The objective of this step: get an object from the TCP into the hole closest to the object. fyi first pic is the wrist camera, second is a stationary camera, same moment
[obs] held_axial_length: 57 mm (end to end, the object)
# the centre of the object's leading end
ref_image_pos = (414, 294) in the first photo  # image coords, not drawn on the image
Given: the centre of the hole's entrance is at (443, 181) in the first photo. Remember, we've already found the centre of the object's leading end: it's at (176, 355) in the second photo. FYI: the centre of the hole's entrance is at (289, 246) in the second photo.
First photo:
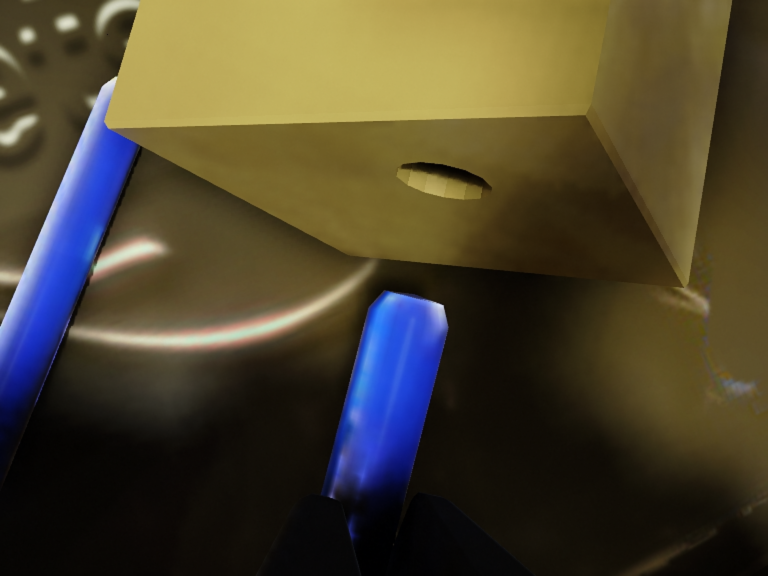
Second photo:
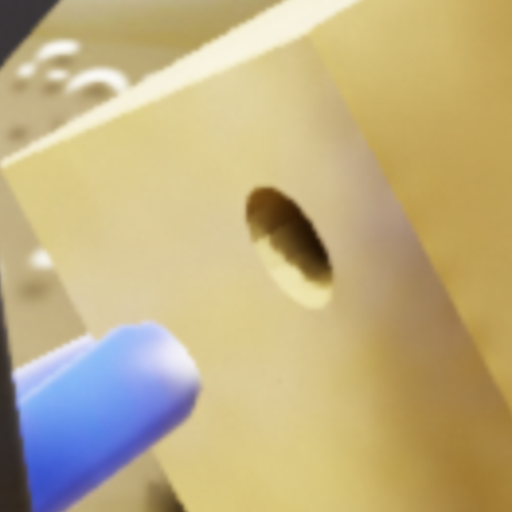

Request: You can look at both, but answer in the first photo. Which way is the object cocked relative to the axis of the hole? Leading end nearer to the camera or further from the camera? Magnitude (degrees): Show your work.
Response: If it were straight, the object would be seen about 81° from end-on
It's seen about 90° from end-on
Its rear end leans 90 - 81 = 9° further from the camera, so its leading end points nearer to the camera
Answer: nearer, 9°
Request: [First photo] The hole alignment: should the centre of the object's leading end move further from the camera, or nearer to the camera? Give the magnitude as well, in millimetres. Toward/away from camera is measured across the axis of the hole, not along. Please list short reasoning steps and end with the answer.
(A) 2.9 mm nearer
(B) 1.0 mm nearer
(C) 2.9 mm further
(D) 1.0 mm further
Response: The first photo: leading end at (414, 294), hole at (443, 181)
The second photo: leading end at (176, 355), hole at (289, 246)
Let g be the gap along the axis, d the offset away from the first photo's camera, and s the offset to the right in the first photo
s ≈ -0.3 mm
In the first photo it looks 9.6 mm out along the axis: 0.95 g + 0.31 d = 9.6
In the second photo it looks 2.2 mm across the axis (down is positive): 0.83 d + 0.56 s = 2.2
Solving: g = 9.2 mm, d = 2.9 mm
Answer: A
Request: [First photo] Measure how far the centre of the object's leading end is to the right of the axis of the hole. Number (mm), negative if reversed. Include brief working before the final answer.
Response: Leading end at (414, 294), hole at (443, 181)
Gap along the axis ≈ 9.2 mm
Pushed straight in, it lands at (437, 191)
Its miss has a component of 4.0 px to the left
Scale that way ≈ 11.93 px/mm
Offset = 4.0 / 11.93 = 0.3 mm
Answer: -0.3
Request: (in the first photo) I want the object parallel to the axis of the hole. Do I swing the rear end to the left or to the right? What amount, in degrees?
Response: right, 2°
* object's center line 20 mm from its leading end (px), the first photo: (356, 525)
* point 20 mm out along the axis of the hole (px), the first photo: (390, 424)
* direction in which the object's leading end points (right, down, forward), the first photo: [0.24, -0.97, 0.00]
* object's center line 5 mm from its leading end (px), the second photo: (113, 403)
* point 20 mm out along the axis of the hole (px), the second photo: (27, 400)
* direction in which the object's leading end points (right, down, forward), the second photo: [0.74, -0.57, 0.36]
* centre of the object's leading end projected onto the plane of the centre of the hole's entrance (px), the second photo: (295, 286)
